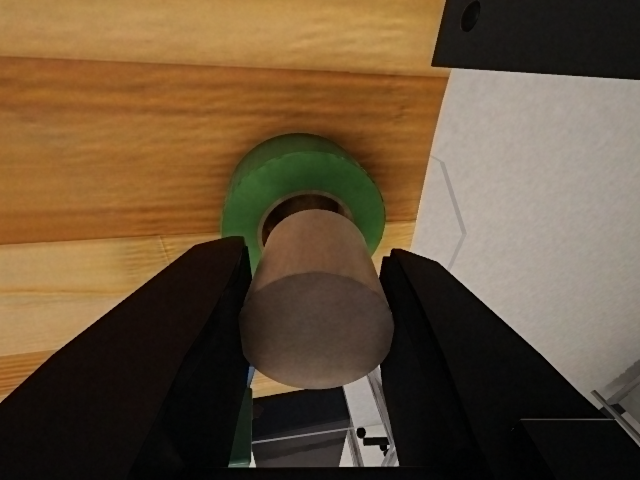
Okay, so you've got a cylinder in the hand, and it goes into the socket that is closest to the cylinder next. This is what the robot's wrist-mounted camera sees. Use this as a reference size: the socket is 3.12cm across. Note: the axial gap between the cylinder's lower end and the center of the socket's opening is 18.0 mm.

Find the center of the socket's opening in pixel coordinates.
(307, 235)
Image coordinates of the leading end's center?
(316, 257)
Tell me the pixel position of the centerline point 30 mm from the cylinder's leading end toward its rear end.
(315, 337)
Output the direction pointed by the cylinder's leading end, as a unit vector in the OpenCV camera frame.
[-0.01, -0.44, 0.90]
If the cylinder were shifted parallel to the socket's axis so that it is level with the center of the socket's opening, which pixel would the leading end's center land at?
(306, 225)
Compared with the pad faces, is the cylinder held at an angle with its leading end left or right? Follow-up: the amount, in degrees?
Right, 0.4°
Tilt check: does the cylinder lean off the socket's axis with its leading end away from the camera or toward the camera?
Away
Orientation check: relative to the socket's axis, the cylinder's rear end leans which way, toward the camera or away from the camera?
Toward
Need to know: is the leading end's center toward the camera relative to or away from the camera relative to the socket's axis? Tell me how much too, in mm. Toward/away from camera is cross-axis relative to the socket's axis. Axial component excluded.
Toward, 4.1 mm
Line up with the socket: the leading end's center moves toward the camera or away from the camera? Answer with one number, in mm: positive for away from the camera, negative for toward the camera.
+4.1
